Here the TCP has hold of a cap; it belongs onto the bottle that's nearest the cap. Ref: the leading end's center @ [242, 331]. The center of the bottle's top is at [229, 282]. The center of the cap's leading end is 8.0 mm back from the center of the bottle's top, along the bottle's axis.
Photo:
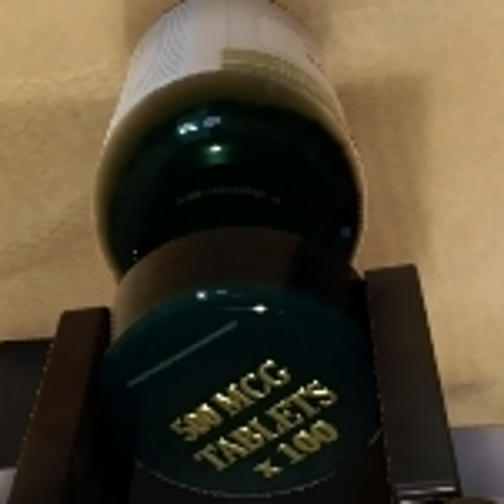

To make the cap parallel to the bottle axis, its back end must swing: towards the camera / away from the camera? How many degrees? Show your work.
If it were straight, the cap would be seen about 33° from end-on
It's seen about 44° from end-on
Its back end leans 44 - 33 = 11° away from the camera, so its leading end points towards the camera
=> towards, 11°
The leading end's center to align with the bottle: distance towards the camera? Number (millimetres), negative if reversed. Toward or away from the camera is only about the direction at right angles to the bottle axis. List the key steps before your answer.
Leading end at [242, 331], bottle at [229, 282]
Gap along the axis ≈ 8.0 mm
Pushed straight on, it lands at [241, 302]
Its miss has a component of 20.1 px away from the camera
Scale that way ≈ 5.66 px/mm
Offset = 20.1 / 5.66 = 3.6 mm
=> 3.6
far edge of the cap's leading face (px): [244, 423]
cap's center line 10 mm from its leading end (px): [242, 383]
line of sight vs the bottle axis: 30°
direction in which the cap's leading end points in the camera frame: [0.02, -0.51, 0.86]
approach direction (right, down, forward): [0.02, -0.33, 0.94]
